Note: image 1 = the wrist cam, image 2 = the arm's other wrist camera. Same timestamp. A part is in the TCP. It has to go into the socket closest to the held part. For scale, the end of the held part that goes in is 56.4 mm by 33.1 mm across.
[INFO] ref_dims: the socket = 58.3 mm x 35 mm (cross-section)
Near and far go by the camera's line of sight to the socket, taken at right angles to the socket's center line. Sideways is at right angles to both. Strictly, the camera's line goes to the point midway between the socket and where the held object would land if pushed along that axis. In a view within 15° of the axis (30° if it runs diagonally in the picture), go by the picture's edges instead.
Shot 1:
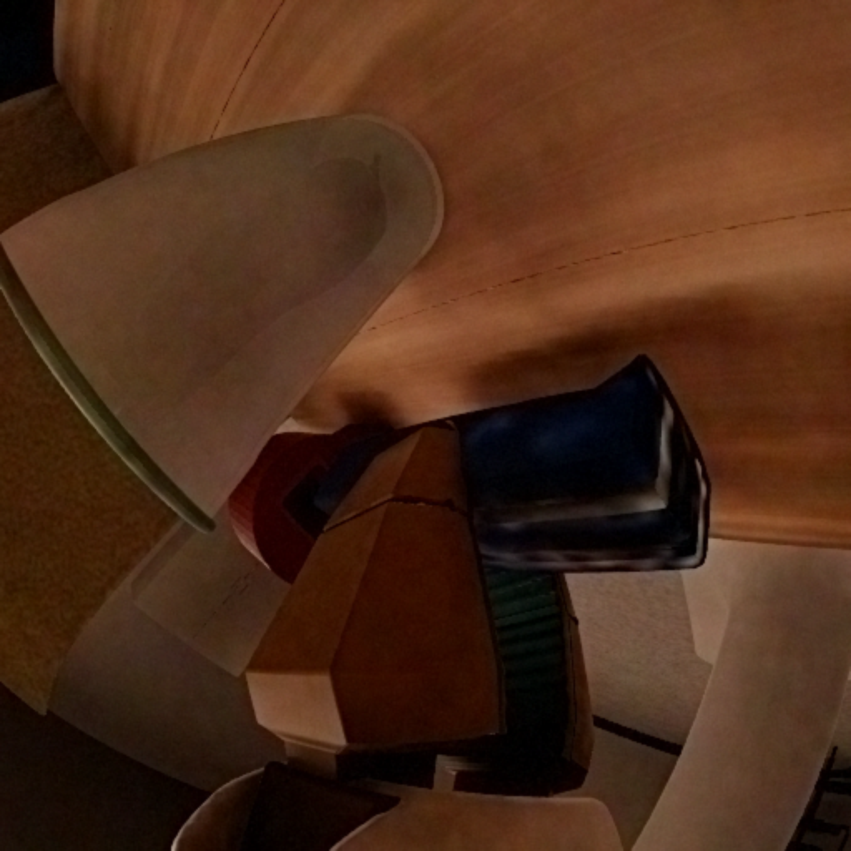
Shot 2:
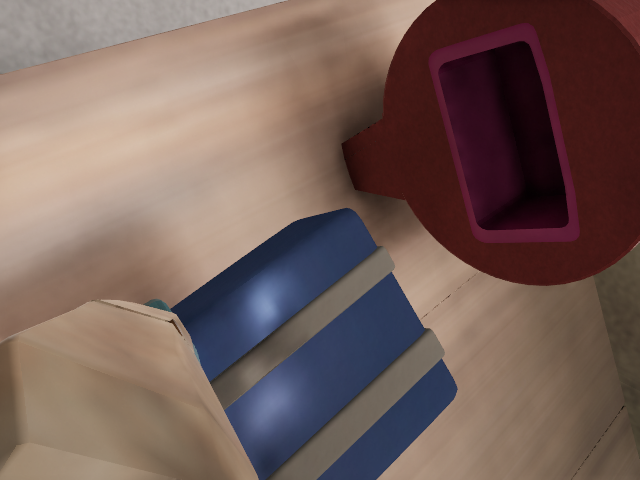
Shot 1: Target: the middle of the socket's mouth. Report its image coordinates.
(329, 514)
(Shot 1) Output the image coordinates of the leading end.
(371, 509)
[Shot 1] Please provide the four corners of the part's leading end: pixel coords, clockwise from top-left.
(342, 445), (425, 511), (399, 568), (307, 505)
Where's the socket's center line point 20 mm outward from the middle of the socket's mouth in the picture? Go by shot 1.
(345, 521)
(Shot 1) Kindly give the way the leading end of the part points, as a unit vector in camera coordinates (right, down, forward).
[-0.63, 0.21, 0.75]
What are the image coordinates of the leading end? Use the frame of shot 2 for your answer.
(379, 300)
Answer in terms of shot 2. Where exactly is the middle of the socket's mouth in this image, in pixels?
(502, 143)
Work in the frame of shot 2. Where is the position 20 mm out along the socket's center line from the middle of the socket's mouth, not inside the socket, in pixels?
(467, 162)
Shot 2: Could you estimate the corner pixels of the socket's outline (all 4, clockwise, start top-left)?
(435, 65), (531, 37), (573, 227), (478, 230)
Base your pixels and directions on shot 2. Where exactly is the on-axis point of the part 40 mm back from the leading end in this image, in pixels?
(263, 397)
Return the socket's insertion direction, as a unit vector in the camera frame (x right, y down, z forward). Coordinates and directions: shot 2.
[0.70, -0.37, 0.61]
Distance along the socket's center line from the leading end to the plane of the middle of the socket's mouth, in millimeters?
68.4 mm
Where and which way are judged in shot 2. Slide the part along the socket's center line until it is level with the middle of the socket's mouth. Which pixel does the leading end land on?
(513, 210)
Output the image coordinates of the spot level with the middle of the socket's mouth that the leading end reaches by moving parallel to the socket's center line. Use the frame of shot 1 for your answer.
(308, 488)
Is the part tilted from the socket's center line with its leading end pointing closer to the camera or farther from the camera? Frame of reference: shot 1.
Farther
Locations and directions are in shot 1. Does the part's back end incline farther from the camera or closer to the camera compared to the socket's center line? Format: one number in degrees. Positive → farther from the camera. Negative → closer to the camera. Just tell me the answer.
-6
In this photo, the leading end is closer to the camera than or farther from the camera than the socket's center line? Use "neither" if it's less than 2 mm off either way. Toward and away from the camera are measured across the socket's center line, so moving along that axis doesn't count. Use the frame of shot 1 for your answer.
Closer
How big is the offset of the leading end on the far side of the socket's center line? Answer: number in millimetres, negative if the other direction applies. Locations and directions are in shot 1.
-19.7
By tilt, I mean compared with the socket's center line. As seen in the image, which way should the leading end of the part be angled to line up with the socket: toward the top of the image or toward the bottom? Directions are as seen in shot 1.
top
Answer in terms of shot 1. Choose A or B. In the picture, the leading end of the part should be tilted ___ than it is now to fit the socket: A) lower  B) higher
B
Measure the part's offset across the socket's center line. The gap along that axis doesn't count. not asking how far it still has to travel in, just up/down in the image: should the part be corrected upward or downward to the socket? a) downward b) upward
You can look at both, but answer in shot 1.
a
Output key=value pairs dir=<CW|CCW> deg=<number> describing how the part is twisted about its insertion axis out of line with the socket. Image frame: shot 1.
dir=CCW deg=9
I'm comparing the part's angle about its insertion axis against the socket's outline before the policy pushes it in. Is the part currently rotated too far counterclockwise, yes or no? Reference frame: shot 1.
Yes.
